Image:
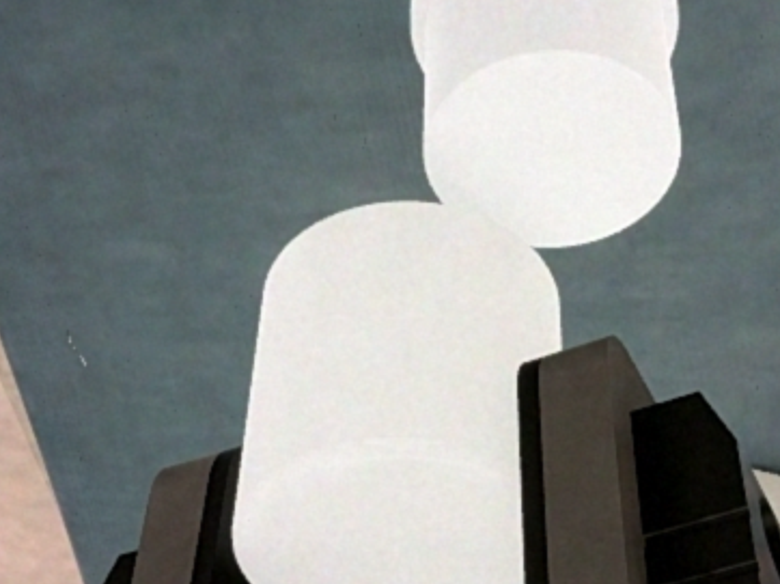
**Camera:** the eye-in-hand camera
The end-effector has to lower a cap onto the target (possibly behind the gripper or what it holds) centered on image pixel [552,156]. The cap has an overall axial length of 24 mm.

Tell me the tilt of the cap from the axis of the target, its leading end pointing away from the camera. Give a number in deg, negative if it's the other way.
0

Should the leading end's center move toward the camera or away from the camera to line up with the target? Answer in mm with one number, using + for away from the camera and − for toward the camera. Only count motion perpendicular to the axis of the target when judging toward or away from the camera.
-10

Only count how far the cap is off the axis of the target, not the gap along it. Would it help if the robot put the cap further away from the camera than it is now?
No
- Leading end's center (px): x=412, y=309
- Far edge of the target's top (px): x=548, y=251
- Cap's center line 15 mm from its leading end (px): x=406, y=456
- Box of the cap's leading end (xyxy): [263, 199, 558, 405]
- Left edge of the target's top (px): x=421, y=156
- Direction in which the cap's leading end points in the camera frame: [-0.03, -0.73, 0.68]
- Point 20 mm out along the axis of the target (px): x=561, y=343
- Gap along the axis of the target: 7 mm
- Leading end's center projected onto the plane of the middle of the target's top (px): x=414, y=251
